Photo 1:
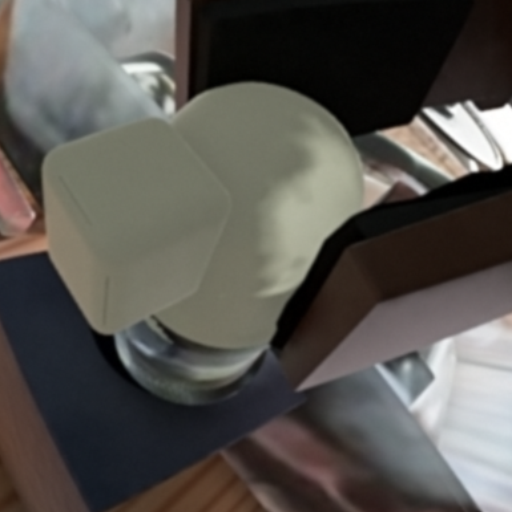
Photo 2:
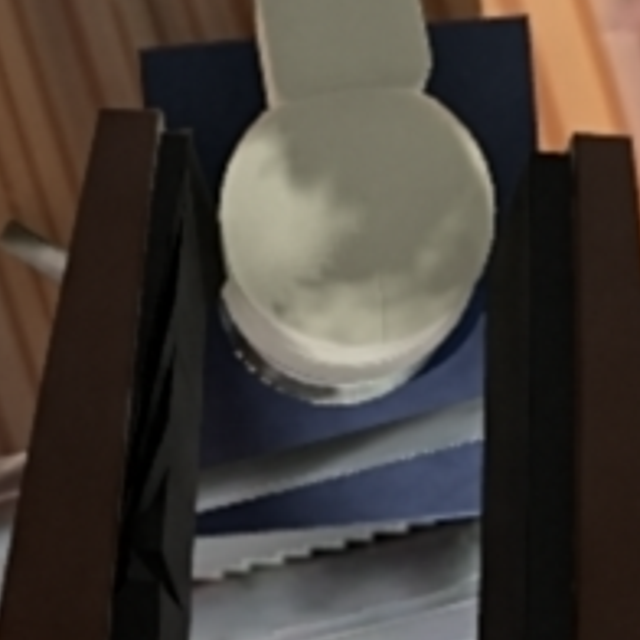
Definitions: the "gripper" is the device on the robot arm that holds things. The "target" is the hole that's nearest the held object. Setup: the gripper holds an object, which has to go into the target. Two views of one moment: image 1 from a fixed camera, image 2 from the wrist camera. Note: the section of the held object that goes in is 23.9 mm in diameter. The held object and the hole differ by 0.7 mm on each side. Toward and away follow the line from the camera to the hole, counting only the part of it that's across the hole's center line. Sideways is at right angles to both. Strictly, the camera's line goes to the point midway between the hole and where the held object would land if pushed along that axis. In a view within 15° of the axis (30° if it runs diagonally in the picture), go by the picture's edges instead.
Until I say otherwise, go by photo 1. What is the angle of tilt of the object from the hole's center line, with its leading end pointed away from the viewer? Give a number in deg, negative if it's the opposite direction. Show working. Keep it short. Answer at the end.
If it were straight, the object would be seen about 41° from end-on
It's seen about 27° from end-on
Its rear end leans 41 - 27 = 14° toward the viewer, so its leading end points away from the viewer
Answer: 14

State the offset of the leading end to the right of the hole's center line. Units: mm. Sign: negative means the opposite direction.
4.1

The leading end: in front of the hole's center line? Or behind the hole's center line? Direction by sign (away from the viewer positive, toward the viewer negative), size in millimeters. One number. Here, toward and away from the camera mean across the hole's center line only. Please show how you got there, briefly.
Leading end at (191, 331), hole at (162, 325)
Gap along the axis ≈ 4.9 mm
Pushed straight in, it lands at (178, 345)
Its miss has a component of 4.5 px toward the viewer
Scale that way ≈ 4.73 px/mm
Offset = 4.5 / 4.73 = 1.0 mm
Answer: -1.0
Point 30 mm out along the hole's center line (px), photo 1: (264, 208)
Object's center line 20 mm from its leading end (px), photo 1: (222, 262)
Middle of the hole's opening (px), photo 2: (372, 268)
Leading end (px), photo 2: (334, 285)
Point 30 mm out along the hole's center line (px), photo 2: (388, 317)
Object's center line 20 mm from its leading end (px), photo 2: (346, 250)
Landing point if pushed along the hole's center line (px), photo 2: (334, 279)

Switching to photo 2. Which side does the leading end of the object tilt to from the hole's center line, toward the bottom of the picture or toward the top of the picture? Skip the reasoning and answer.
Down

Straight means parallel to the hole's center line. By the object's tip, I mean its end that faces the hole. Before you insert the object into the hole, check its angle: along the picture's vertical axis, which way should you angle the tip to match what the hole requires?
Up
